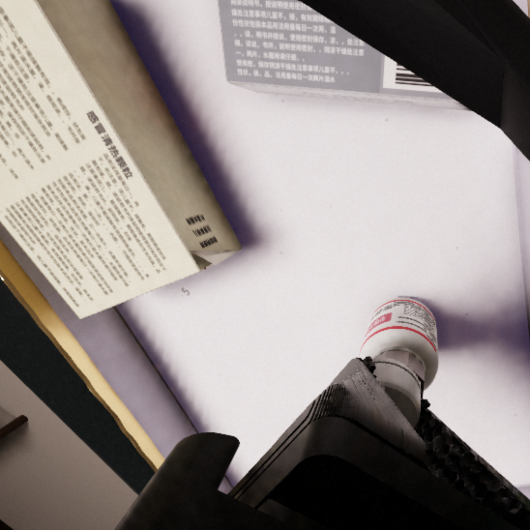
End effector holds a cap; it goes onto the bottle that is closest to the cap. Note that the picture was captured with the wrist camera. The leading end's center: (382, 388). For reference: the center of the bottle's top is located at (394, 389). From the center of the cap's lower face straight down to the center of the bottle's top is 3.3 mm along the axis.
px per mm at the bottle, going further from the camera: 2.0
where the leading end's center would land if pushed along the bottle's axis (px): (383, 383)
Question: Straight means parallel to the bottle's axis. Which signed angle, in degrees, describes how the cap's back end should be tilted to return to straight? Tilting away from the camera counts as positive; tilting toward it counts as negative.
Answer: -5°
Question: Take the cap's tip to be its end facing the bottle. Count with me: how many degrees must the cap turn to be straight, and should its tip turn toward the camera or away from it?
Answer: 5 degrees, away from the camera.
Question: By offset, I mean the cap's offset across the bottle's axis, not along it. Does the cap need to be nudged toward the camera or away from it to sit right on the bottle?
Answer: Away from it
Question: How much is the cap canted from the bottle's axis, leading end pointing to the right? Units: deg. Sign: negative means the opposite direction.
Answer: -2
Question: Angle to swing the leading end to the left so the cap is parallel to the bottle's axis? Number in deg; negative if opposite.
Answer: -2
